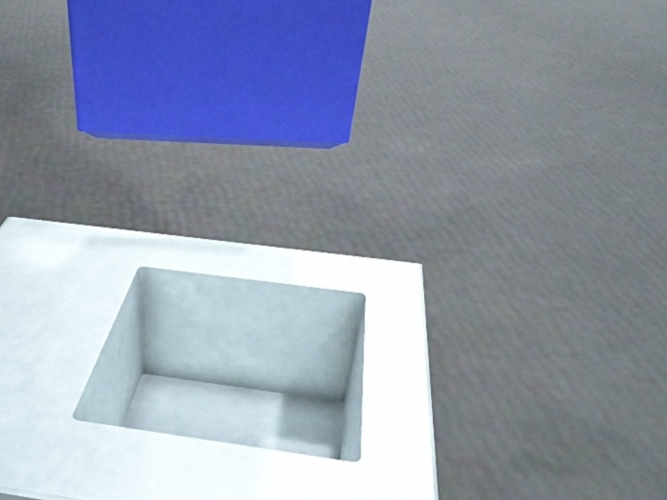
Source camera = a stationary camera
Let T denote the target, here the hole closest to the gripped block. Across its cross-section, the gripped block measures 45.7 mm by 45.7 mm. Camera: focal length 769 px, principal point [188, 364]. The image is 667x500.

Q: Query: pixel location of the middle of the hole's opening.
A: [233, 349]
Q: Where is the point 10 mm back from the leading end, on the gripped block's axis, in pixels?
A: [219, 42]
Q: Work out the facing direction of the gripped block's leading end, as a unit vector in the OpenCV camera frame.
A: [-0.02, 0.76, 0.65]
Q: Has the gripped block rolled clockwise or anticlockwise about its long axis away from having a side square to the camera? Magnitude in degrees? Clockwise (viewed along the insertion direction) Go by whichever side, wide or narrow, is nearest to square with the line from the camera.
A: 2° clockwise
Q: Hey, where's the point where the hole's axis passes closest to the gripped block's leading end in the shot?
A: [245, 177]
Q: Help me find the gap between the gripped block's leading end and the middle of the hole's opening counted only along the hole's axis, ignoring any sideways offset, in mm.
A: 35.0
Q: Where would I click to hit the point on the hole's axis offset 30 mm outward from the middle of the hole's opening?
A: [243, 205]
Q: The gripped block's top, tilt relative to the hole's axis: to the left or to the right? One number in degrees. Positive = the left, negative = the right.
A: 0
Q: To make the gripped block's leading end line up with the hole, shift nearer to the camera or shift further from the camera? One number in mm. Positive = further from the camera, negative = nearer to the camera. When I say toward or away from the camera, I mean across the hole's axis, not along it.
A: -33.2
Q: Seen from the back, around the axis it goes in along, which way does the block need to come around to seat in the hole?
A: Clockwise
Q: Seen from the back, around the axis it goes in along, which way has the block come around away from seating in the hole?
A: Counterclockwise
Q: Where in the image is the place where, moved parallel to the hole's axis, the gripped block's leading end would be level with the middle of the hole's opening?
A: [210, 253]
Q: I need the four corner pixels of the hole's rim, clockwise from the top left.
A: [139, 265], [365, 293], [360, 463], [70, 419]
